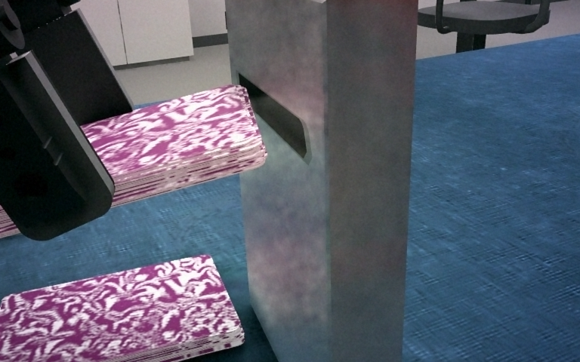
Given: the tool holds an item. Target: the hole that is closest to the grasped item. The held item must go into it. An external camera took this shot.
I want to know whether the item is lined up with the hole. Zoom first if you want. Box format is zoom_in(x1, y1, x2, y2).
zoom_in(30, 0, 350, 320)
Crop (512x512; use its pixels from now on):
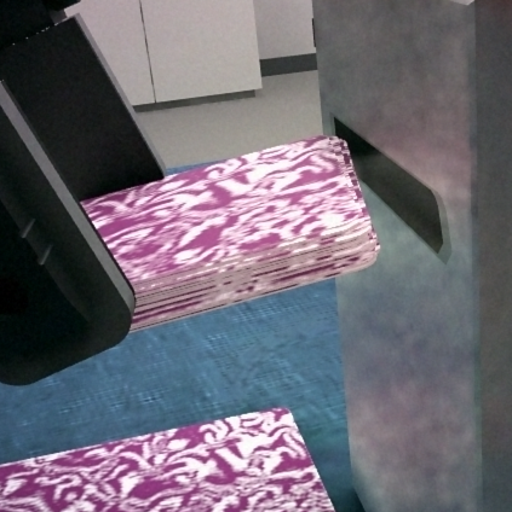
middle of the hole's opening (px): (379, 173)
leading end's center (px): (362, 187)
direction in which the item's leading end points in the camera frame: [0.96, -0.26, 0.05]
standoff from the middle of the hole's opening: 4.2 mm
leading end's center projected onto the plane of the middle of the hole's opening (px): (385, 184)
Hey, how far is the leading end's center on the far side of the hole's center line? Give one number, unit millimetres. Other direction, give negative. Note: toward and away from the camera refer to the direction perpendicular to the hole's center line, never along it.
-2.5
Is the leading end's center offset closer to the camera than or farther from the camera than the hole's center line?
closer
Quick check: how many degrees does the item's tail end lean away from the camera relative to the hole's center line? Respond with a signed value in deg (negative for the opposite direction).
+13
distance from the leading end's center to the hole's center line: 3.2 mm
